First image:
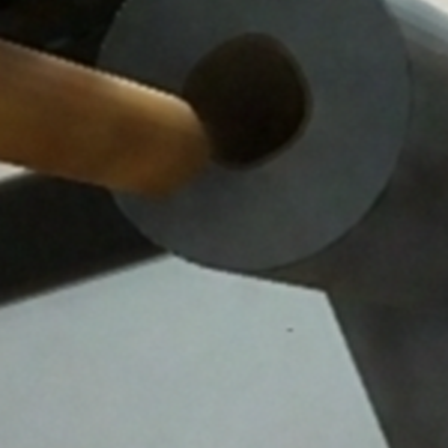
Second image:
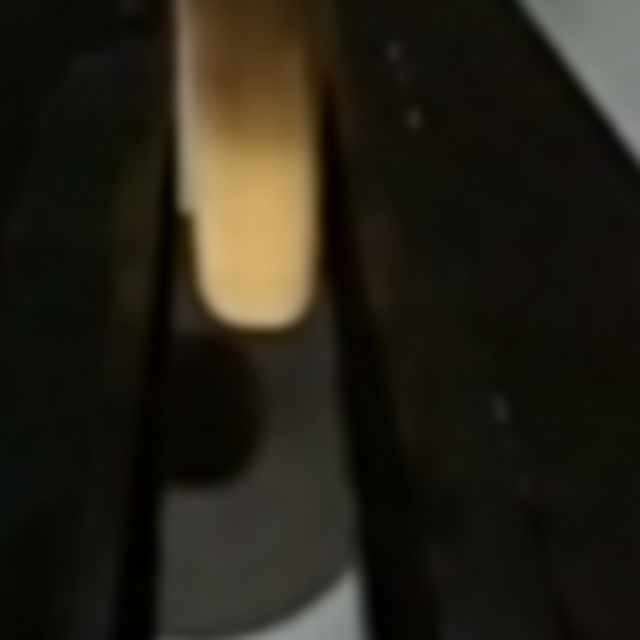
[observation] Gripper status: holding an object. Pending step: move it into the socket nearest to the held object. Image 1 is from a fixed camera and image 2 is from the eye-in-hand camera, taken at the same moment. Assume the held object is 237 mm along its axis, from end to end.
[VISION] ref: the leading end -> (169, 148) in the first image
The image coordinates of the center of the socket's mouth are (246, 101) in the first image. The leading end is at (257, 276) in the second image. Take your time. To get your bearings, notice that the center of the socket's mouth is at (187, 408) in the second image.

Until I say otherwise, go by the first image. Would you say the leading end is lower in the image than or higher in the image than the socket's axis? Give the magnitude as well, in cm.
0.5 cm lower
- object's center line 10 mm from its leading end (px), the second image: (255, 181)
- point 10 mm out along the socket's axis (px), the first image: (204, 86)
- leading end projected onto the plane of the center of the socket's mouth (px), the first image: (215, 162)
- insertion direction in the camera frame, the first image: [0.34, 0.08, 0.94]
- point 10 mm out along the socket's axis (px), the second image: (180, 323)
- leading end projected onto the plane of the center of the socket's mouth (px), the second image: (260, 367)
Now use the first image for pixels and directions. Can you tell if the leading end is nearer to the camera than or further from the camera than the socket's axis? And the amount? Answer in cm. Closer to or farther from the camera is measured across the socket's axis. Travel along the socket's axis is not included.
0.1 cm further
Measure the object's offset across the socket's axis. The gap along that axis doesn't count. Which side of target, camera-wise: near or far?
Far.
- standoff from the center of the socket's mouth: 1.1 cm
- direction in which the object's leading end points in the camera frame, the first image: [0.34, 0.08, 0.94]
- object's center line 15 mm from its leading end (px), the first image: (95, 128)
